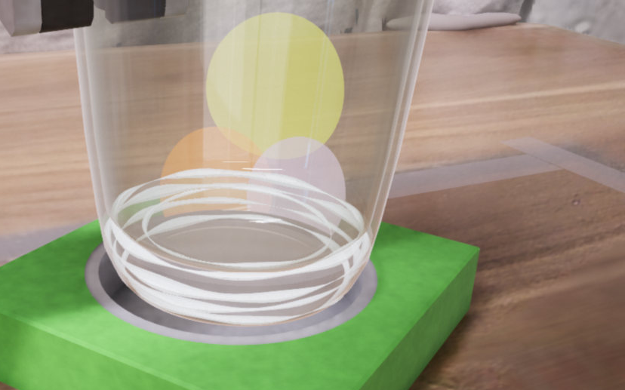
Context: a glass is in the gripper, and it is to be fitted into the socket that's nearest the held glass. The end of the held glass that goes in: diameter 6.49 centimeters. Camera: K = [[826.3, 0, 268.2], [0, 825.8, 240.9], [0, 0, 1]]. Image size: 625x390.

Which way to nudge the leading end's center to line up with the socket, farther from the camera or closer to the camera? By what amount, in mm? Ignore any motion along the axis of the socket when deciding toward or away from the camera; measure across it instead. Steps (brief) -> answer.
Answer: Leading end at (236, 269), socket at (232, 266)
Gap along the axis ≈ 1.7 mm
Pushed straight in, it lands at (236, 275)
Its miss has a component of 8.9 px closer to the camera
Scale that way ≈ 1.87 px/mm
Offset = 8.9 / 1.87 = 4.8 mm
So: farther, 4.8 mm
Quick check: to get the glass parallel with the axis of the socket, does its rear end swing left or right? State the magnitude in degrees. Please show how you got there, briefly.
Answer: Leading end at (236, 269)
50 mm back along its center line: (248, 65)
If it were straight, that would be at (243, 65)
The difference has a component of 4.5 px right
At about 4.6 px/mm, that's 4.5 / 4.6 = 1.0 mm
Its rear end leans asin(1.0 / 50) = 1° that way, so its leading end points left
So: left, 1 degree
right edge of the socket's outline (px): (363, 270)
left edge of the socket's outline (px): (99, 261)
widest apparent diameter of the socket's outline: 264 px
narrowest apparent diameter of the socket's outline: 123 px
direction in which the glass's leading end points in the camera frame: [-0.07, 0.90, 0.43]
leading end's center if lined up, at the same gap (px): (232, 260)
